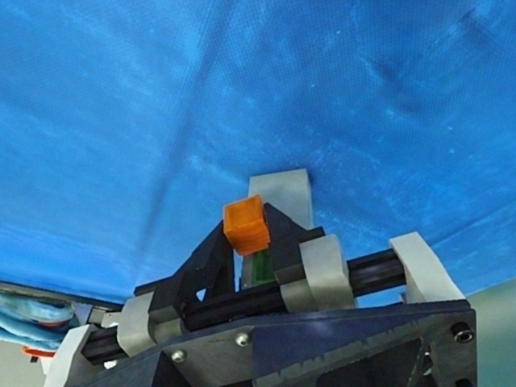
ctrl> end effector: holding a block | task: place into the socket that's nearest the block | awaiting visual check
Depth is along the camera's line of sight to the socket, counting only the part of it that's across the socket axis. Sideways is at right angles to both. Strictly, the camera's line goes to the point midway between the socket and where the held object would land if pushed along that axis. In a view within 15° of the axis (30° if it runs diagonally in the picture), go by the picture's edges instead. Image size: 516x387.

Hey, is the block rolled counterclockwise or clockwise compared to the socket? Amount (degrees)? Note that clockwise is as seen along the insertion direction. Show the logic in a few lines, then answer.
Across its leading end, its midline runs from (237, 243) to (273, 232)
Matched to the socket, that would run from (238, 240) to (273, 235)
So it's rolled about 12° counterclockwise
Answer: 12° counterclockwise
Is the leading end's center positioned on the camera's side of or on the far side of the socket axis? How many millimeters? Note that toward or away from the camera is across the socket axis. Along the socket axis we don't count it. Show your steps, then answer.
Leading end at (255, 237), socket at (276, 260)
Gap along the axis ≈ 10.6 mm
Pushed straight in, it lands at (259, 245)
Its miss has a component of 20.6 px away from the camera
Scale that way ≈ 1.26 px/mm
Offset = 20.6 / 1.26 = 16.3 mm
Answer: 16.3 mm to the far side
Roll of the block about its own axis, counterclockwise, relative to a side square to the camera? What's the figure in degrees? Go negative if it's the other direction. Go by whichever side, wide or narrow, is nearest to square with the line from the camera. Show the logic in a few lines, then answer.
Across its leading end, its midline runs from (237, 243) to (273, 232)
Square to the camera, that would run from (238, 246) to (272, 228)
So it's rolled about 14° clockwise
Answer: -14
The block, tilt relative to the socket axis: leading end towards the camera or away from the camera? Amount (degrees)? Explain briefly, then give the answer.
If it were straight, the block would be seen about 36° from end-on
It's seen about 47° from end-on
Its rear end leans 47 - 36 = 11° away from the camera, so its leading end points towards the camera
Answer: 11° towards
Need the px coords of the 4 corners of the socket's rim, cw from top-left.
(258, 245), (295, 241), (296, 277), (255, 280)
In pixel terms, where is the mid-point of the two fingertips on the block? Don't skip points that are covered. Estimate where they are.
(248, 223)
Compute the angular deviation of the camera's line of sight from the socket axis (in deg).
31
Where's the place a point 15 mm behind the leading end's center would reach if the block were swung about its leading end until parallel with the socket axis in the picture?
(248, 225)
